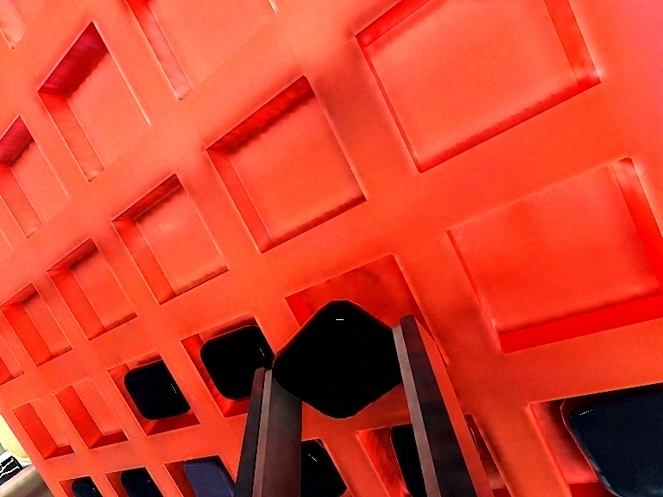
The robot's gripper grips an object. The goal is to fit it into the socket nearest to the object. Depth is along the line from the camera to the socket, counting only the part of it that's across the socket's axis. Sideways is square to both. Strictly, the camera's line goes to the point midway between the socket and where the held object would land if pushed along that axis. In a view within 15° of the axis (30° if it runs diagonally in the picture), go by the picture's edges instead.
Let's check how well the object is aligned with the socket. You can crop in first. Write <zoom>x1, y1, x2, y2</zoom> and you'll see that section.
<zoom>150, 170, 470, 490</zoom>
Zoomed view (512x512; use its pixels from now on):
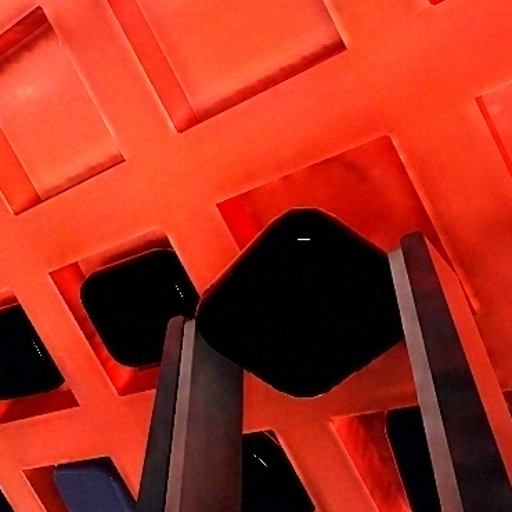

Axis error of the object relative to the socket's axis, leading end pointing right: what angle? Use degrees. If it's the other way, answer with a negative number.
-12

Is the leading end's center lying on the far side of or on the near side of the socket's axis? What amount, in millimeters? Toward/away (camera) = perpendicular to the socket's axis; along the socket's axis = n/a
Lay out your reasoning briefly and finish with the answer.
Leading end at x=307, y=291, socket at x=337, y=255
Gap along the axis ≈ 20.6 mm
Pushed straight in, it lands at x=331, y=245
Its miss has a component of 6.4 px to the near side
Scale that way ≈ 3.44 px/mm
Offset = 6.4 / 3.44 = 1.9 mm
Answer: near side, 1.9 mm

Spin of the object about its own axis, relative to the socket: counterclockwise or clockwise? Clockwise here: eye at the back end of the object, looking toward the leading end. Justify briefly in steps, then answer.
Across its leading end, its midline runs from x=243, y=248 to x=367, y=333
Matched to the socket, that would run from x=266, y=234 to x=344, y=344
So it's rolled about 23° counterclockwise
Answer: counterclockwise

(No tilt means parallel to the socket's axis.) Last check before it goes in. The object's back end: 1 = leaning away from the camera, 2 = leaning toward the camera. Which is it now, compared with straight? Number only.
1

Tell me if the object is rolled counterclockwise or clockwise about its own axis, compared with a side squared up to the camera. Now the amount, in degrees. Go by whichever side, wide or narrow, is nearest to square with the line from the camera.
clockwise, 29 deg

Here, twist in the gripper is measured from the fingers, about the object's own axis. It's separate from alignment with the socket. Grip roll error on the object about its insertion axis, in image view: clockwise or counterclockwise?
counterclockwise

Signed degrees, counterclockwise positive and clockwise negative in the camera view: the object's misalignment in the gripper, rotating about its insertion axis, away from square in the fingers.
23°

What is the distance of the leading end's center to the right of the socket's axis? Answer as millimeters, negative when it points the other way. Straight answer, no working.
-2.6
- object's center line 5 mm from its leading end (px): x=303, y=310
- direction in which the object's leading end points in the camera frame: [0.16, -0.44, 0.88]
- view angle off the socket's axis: 33 deg
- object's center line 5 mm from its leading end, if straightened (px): x=299, y=305
